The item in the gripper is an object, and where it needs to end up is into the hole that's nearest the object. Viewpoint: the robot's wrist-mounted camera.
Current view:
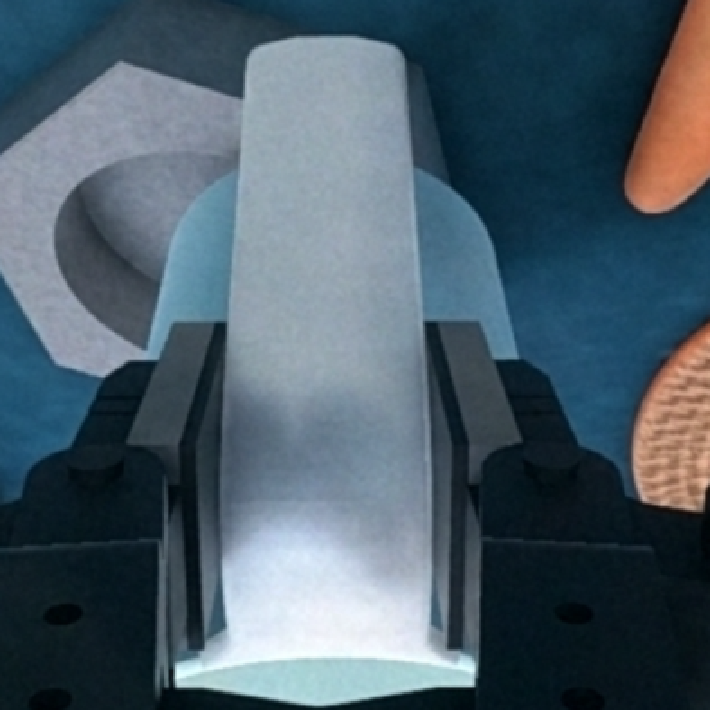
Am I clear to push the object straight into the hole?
Not yet. Swing the object's rear end 7° left and 3° away from the camera, pivoting on its leading end. Shift the object 23.7 mm left and 17.4 mm away from the camera. Then push it straight in.
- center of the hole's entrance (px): (211, 272)
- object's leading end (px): (331, 265)
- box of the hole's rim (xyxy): [54, 151, 371, 373]
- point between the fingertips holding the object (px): (326, 419)
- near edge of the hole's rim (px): (231, 157)
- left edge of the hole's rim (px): (52, 235)
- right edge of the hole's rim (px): (368, 308)
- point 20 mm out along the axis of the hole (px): (191, 345)
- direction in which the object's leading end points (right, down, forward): [0.00, -0.71, 0.70]
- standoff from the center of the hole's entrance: 6.2 mm
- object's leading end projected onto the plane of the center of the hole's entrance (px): (335, 243)
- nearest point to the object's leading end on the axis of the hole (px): (205, 294)
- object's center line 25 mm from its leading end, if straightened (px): (312, 363)
